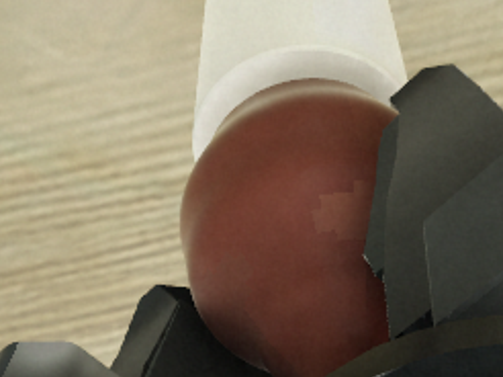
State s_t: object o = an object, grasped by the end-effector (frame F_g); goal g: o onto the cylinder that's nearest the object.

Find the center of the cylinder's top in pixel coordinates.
(307, 147)
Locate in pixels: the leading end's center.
(305, 162)
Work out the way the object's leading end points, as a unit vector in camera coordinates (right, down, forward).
[-0.17, -0.49, 0.85]
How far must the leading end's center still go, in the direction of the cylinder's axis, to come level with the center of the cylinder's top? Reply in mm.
2.4 mm
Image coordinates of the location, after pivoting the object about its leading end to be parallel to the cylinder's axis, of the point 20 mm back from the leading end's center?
(312, 270)
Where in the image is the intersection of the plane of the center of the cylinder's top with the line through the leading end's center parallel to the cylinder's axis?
(304, 150)
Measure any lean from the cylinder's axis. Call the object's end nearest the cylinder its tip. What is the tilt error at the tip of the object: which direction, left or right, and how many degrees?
Left, 5°
